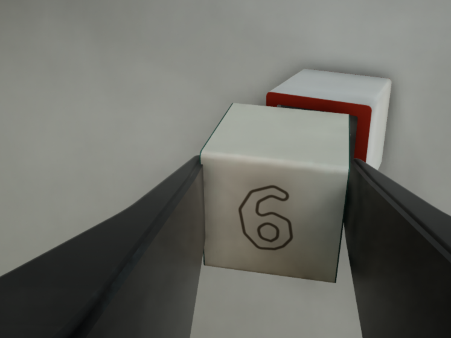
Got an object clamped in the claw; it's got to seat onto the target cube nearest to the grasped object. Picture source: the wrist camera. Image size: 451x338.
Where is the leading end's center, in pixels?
(287, 158)
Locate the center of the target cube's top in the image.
(313, 149)
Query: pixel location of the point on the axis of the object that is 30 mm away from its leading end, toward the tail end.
(270, 222)
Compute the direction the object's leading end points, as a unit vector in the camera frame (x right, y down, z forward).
[0.15, -0.43, 0.89]
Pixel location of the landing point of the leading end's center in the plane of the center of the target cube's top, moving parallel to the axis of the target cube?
(297, 148)
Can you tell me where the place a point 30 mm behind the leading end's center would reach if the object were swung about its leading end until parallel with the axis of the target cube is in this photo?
(237, 210)
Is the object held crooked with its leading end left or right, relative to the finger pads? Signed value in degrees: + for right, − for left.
+10
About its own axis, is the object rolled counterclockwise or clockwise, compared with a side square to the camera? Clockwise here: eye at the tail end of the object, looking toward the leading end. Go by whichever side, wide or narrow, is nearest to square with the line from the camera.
Counterclockwise
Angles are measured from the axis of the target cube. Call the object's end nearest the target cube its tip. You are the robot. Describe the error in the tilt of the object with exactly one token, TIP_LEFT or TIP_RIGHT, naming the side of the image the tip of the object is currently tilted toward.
TIP_LEFT
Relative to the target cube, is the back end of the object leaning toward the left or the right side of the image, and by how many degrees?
Toward the right side, 14 degrees
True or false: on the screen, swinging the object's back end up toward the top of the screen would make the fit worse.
False
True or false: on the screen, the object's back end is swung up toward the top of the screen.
False
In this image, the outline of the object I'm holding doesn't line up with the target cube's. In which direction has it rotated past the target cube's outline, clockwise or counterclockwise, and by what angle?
Clockwise, 2°.
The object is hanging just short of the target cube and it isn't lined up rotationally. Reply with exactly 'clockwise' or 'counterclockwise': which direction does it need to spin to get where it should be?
counterclockwise
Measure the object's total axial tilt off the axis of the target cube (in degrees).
14°
